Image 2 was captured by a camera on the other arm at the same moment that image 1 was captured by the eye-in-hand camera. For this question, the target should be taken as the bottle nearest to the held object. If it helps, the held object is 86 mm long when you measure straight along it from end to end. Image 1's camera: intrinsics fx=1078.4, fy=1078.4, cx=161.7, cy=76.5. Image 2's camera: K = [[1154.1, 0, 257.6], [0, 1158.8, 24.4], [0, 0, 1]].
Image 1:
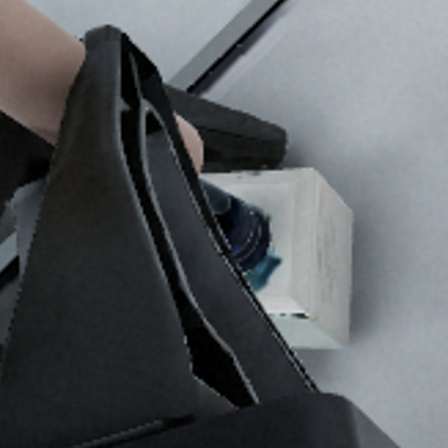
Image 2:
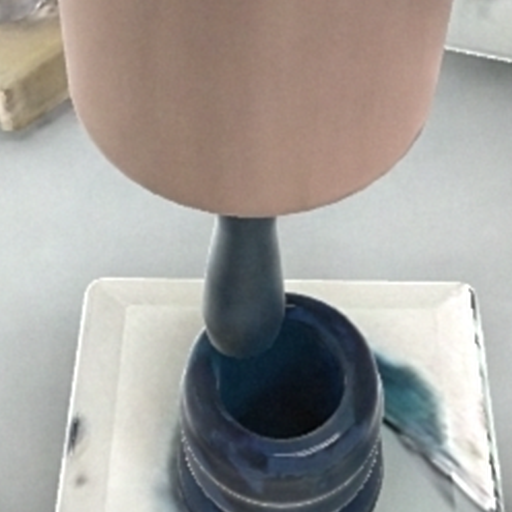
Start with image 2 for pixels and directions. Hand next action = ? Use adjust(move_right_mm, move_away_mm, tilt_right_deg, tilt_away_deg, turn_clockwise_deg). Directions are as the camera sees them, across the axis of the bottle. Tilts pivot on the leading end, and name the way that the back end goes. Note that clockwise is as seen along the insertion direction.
adjust(2.3, -1.9, -2, 2, 0)
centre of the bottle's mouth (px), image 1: (214, 219)
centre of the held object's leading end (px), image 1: (222, 204)
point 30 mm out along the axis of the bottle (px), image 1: (145, 161)
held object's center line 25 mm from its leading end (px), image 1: (161, 161)
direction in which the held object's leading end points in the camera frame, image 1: [0.45, 0.38, 0.81]
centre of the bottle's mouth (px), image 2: (281, 370)
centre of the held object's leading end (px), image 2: (242, 331)
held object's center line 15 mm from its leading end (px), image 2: (247, 192)
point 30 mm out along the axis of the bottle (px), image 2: (287, 16)
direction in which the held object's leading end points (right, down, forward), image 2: [-0.03, 0.66, 0.75]
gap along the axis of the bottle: 1 mm
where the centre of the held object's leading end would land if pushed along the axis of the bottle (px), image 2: (242, 340)
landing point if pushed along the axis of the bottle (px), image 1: (224, 206)
